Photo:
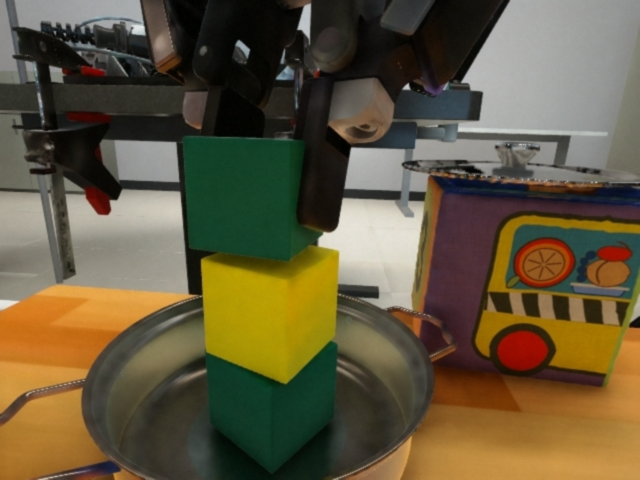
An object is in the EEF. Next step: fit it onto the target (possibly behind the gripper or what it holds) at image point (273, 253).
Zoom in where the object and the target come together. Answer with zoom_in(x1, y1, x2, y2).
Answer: zoom_in(150, 30, 430, 310)
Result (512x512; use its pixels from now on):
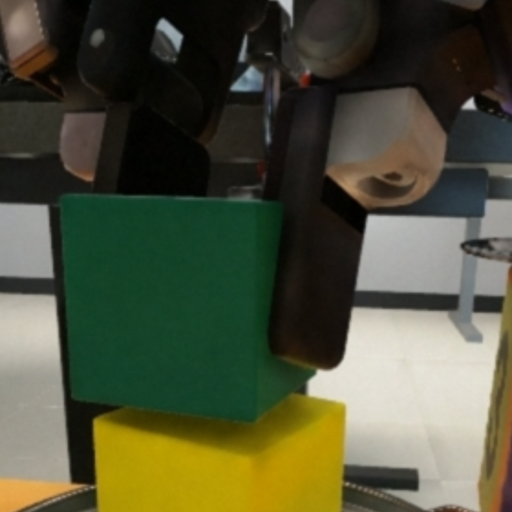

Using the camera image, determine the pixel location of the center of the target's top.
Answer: [226, 409]

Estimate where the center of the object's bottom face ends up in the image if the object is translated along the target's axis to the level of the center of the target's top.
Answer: [204, 405]

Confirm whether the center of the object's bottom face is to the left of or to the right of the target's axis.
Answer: Left

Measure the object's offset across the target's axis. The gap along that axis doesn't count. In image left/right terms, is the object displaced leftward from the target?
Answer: Yes

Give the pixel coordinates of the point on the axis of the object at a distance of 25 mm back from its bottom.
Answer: [202, 226]

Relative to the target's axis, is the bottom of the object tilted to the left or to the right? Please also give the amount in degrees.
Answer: 0°

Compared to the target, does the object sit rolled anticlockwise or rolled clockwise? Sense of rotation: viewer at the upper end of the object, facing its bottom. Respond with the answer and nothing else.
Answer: Anticlockwise

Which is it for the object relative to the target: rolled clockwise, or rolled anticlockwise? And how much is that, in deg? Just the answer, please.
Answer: Anticlockwise, 11°

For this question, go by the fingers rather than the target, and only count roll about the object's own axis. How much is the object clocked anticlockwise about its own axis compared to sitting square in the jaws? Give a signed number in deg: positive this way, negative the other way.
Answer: 11

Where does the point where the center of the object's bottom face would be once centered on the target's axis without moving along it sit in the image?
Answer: [225, 390]

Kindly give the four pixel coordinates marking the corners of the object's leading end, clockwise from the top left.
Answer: [69, 400], [167, 359], [318, 375], [254, 425]

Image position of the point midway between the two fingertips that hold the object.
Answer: [210, 350]

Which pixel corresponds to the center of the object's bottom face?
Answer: [204, 387]

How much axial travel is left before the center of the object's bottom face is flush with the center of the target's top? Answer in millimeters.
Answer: 3 mm

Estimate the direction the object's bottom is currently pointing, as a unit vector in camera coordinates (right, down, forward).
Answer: [-0.03, 0.96, 0.26]

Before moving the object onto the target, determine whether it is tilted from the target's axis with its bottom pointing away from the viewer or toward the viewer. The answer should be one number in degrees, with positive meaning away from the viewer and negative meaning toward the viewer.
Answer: -1

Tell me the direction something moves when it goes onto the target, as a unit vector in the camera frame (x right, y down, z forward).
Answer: [-0.03, 0.96, 0.28]

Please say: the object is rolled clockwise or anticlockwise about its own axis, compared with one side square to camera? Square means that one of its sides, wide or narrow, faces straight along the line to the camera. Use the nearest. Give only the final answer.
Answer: Clockwise

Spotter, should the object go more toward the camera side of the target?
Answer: Yes

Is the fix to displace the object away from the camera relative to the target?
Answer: No
